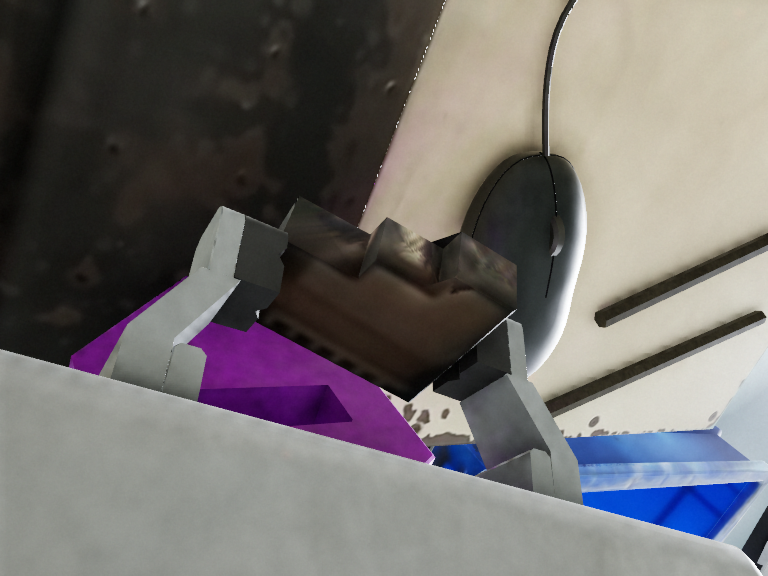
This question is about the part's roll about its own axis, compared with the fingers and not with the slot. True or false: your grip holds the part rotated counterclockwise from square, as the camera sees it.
False

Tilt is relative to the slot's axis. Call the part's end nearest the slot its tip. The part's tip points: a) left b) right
a

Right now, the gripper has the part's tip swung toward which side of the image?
Left

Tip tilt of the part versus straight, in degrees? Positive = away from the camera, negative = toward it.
+18°

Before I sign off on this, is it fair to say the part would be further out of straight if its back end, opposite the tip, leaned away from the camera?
No

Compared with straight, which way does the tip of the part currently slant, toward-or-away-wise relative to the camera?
Away from the camera

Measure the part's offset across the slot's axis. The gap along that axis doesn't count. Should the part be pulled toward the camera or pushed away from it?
pushed

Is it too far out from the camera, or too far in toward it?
Too far in toward the camera, 5 mm.

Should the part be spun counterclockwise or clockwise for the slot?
Counterclockwise

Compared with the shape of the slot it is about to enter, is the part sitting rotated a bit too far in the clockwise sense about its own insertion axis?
Yes

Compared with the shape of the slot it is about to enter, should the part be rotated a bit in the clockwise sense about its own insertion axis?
No

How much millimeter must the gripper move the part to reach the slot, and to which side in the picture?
11 mm to the left

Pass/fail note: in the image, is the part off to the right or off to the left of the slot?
Off to the right

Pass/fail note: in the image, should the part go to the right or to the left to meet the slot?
To the left
